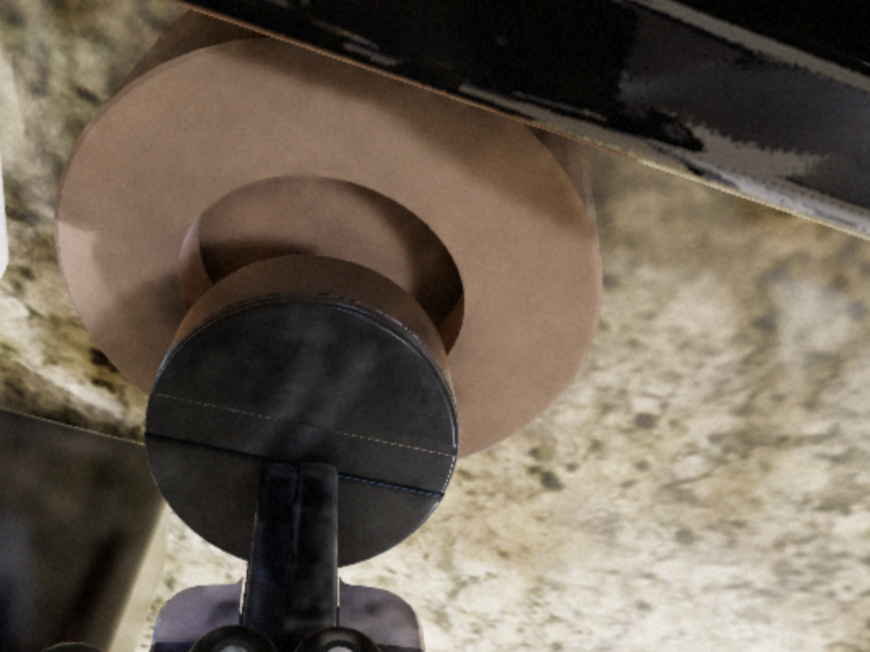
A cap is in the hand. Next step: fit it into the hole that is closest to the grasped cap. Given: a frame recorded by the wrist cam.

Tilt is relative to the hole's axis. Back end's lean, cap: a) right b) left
a

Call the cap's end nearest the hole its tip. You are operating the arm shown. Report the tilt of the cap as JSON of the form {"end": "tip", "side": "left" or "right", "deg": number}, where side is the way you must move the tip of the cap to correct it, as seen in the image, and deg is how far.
{"end": "tip", "side": "right", "deg": 4}

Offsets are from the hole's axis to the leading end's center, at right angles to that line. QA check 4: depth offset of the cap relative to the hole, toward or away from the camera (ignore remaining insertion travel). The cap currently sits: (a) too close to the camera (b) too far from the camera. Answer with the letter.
b

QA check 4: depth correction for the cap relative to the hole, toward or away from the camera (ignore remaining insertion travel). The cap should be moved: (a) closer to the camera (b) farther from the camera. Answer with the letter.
a

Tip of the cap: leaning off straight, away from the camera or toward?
Away
